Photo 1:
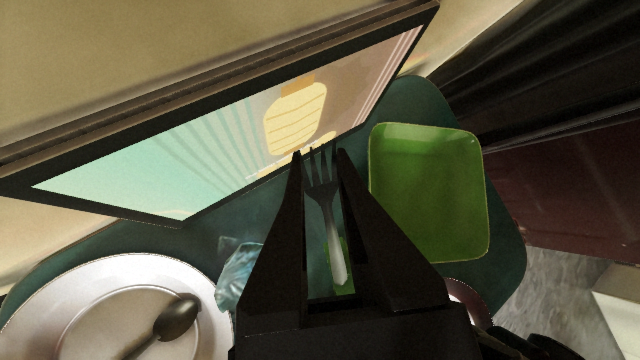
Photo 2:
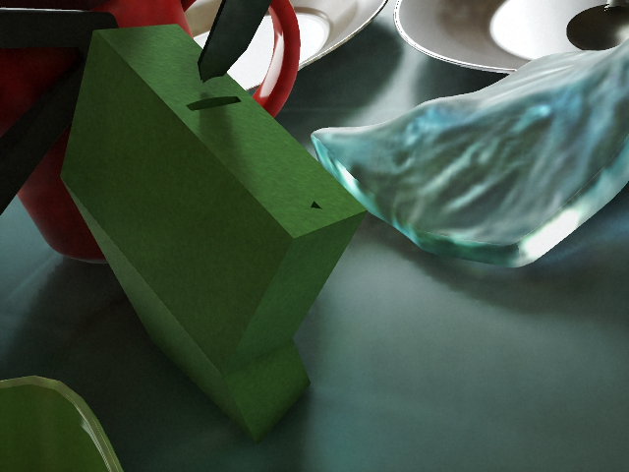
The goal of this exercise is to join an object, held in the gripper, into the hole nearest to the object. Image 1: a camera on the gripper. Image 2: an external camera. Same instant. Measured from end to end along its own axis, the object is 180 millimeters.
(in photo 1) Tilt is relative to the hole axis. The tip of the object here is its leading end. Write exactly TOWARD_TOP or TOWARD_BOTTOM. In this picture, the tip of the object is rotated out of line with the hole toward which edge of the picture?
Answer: TOWARD_BOTTOM
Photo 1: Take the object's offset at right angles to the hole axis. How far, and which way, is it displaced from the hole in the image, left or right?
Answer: 2 mm left
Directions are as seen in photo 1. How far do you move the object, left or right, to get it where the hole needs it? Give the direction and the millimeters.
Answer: 2 mm right
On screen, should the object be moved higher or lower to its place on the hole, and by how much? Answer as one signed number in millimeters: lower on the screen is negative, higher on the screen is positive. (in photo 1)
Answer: +7 mm
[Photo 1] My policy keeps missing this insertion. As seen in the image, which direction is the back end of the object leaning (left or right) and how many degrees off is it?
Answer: Right, 6.4 degrees
